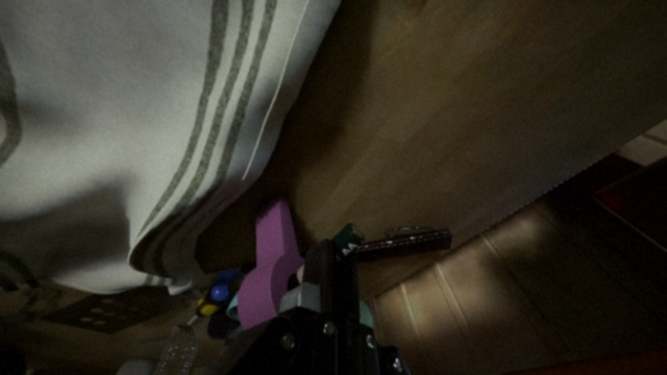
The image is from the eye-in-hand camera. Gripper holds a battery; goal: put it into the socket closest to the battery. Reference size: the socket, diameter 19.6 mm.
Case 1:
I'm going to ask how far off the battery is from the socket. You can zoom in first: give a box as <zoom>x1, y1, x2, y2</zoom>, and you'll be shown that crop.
<zoom>270, 220, 410, 360</zoom>
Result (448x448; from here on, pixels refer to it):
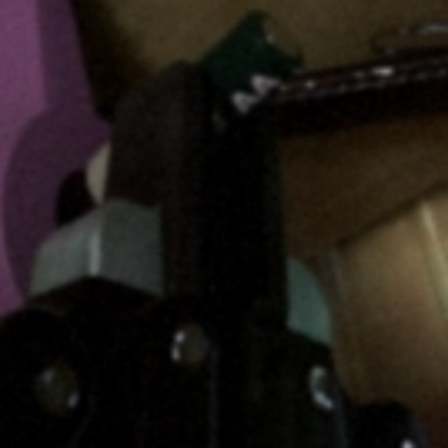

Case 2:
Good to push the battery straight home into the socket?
No. Tilt the battery's tail end 15° down in the image and 4° farther from the camera, pivoting on its leading end. Shift the battery 3.6 mm down in the image. Then guide it straight in.

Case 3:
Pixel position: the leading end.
(109, 190)

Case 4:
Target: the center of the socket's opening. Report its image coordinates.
(89, 218)

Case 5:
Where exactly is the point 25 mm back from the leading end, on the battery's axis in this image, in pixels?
(189, 118)

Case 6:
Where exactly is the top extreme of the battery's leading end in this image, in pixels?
(93, 160)

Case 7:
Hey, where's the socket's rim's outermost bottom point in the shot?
(104, 269)

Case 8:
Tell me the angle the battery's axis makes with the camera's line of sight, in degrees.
50

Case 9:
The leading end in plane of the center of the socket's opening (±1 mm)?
No

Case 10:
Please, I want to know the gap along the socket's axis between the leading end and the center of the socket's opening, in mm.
5.6

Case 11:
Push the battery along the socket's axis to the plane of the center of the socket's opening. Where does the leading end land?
(88, 198)

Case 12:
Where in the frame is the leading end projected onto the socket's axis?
(110, 209)
